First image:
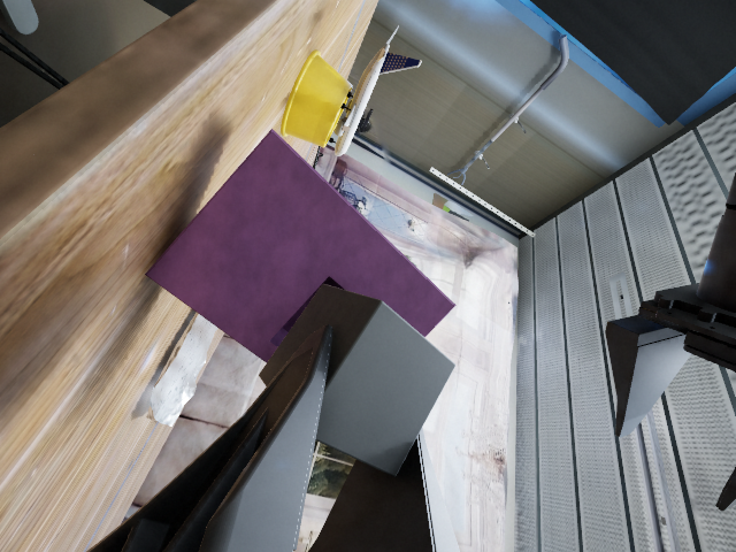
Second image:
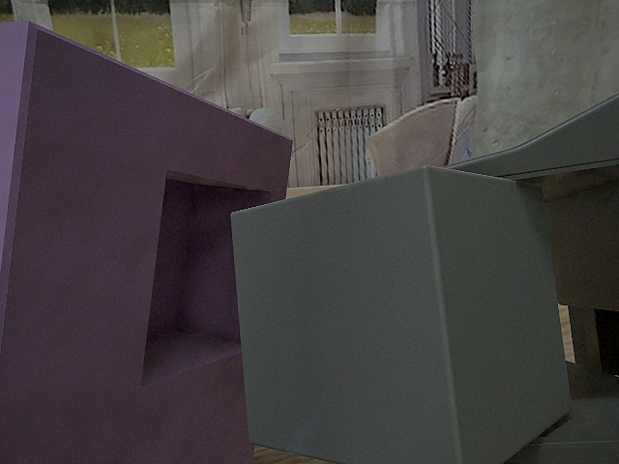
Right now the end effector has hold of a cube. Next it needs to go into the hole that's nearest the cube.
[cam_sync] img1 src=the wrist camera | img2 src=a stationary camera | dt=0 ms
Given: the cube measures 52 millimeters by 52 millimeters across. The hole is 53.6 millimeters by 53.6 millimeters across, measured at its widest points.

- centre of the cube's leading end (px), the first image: (330, 352)
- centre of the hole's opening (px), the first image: (332, 335)
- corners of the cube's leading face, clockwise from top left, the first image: (322, 282), (388, 334), (337, 417), (257, 375)
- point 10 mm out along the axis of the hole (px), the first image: (333, 342)
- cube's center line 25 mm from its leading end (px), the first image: (354, 369)
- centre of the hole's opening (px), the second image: (216, 274)
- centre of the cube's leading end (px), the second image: (316, 313)
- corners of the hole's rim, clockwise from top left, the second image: (166, 169), (270, 191), (251, 348), (140, 387)
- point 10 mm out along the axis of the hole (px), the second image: (245, 279)
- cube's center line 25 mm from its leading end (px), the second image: (395, 310)
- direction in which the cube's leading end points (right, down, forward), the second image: [-0.72, 0.13, 0.68]
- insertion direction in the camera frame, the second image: [-0.91, -0.12, 0.40]
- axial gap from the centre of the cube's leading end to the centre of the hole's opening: 33.4 mm
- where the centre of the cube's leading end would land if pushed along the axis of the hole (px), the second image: (210, 291)
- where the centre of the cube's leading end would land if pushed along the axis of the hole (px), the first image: (328, 328)
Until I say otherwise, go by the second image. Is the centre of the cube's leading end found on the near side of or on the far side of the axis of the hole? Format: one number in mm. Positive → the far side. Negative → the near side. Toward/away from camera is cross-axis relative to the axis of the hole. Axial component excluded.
-1.0
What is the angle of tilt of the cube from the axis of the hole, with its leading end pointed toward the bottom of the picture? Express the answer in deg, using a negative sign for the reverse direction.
10
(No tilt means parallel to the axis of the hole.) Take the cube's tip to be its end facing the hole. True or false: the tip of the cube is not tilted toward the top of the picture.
True
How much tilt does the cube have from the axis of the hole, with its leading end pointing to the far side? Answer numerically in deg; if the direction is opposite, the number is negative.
22
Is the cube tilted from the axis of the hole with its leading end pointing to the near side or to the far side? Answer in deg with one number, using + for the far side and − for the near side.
22
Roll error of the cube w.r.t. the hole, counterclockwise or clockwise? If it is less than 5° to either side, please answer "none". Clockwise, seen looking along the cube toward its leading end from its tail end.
none
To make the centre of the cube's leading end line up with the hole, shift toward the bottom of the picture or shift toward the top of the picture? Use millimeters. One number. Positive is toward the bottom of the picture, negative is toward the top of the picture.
-5.3
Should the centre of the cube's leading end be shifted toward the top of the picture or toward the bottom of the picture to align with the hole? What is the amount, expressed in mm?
5.3 mm up
